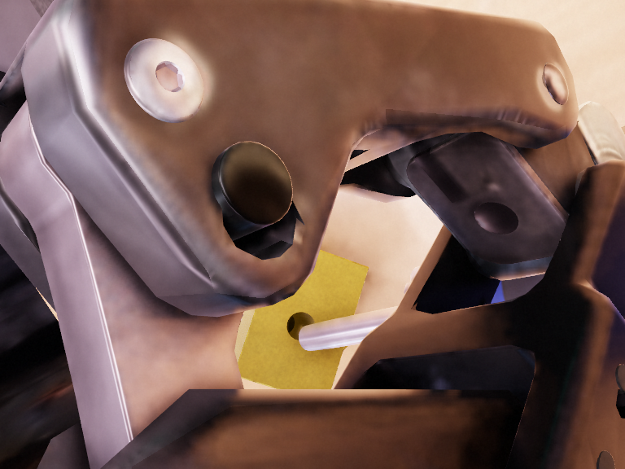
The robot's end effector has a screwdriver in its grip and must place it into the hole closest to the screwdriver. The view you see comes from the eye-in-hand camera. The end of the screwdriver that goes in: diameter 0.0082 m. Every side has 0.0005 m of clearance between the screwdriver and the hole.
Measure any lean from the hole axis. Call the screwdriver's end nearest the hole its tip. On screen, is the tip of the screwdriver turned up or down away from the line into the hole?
down

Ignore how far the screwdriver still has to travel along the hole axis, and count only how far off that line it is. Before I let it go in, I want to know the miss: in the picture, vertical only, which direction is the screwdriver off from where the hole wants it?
Down

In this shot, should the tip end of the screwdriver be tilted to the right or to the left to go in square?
It should be tilted to the right.

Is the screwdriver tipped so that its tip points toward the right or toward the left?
Its tip points toward the left.
